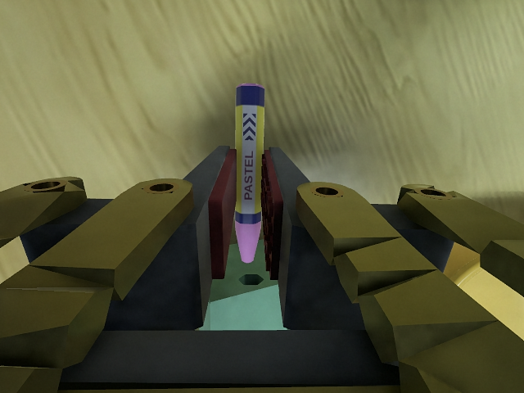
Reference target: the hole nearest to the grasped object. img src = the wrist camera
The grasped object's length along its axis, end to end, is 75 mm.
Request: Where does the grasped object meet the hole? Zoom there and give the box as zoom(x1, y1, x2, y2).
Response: zoom(150, 140, 320, 310)
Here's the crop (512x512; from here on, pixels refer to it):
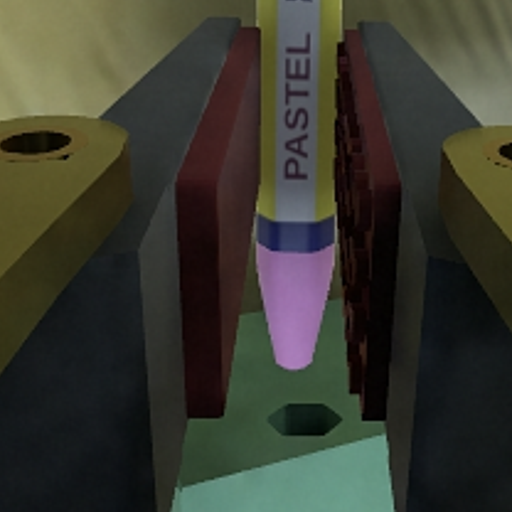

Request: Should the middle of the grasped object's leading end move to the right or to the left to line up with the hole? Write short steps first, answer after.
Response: Leading end at [293, 364], hole at [304, 419]
Gap along the axis ≈ 12.4 mm
Pushed straight in, it lands at [293, 440]
Its miss has a component of 10.9 px to the left
Scale that way ≈ 6.3 px/mm
Offset = 10.9 / 6.3 = 1.7 mm
Answer: right

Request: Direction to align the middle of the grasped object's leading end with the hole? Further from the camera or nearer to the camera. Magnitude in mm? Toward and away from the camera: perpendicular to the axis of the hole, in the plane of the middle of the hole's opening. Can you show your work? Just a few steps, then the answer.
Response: Leading end at [293, 364], hole at [304, 419]
Gap along the axis ≈ 12.4 mm
Pushed straight in, it lands at [293, 440]
Its miss has a component of 21.5 px nearer to the camera
Scale that way ≈ 3.07 px/mm
Offset = 21.5 / 3.07 = 7.0 mm
Answer: 7.0 mm further
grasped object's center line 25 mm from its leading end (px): [296, 205]
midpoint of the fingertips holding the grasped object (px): [298, 106]
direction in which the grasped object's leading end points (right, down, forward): [-0.03, 0.98, 0.21]
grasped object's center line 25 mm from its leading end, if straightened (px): [293, 202]
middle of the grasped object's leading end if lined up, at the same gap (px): [304, 346]
